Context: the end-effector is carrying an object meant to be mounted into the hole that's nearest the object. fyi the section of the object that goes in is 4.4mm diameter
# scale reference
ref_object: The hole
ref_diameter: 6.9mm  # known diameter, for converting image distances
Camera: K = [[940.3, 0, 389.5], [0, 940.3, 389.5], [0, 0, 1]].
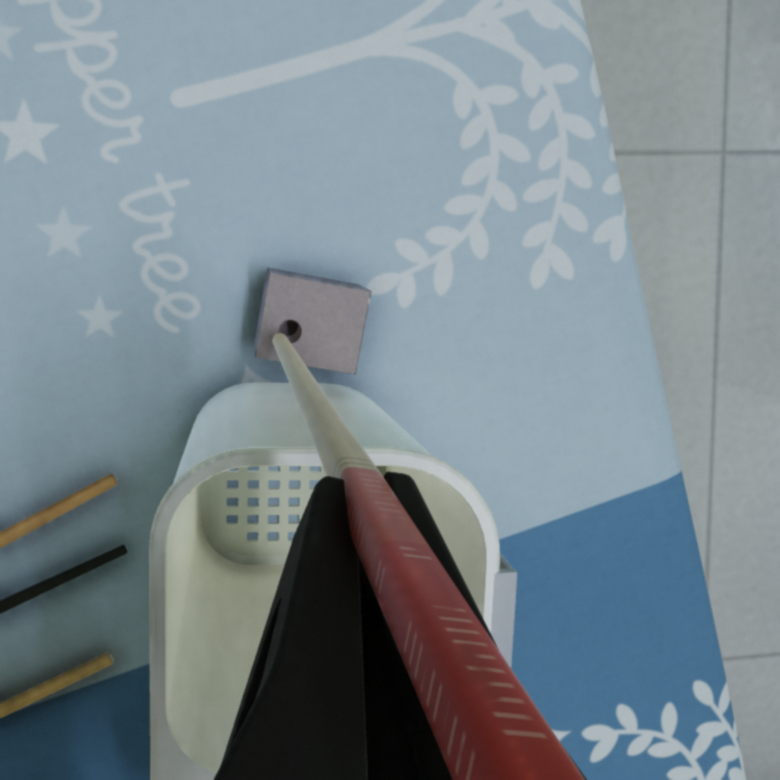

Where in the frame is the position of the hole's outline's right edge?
(301, 331)

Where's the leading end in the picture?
(279, 340)

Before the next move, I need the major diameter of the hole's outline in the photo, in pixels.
24

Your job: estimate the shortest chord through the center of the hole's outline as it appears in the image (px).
23

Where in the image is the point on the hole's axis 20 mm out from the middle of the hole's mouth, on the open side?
(293, 339)

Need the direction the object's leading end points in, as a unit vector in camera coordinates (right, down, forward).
[-0.18, -0.17, 0.97]

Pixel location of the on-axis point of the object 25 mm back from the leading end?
(286, 352)

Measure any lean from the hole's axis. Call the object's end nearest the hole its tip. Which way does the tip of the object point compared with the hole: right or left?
Left

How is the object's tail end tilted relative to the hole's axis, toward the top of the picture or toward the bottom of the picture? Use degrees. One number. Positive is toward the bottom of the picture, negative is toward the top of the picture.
0

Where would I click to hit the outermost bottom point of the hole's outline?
(290, 343)

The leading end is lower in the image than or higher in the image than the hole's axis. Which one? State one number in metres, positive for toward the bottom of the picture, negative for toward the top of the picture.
0.0013

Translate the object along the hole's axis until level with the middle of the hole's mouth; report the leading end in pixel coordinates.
(278, 336)

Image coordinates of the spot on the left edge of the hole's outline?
(278, 331)

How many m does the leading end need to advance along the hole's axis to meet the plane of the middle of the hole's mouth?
Can't tell exactly when looking along the axis: probably 0.0000 to 0.0170 m. A look from the side would settle it.

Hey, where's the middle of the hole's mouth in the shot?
(289, 331)
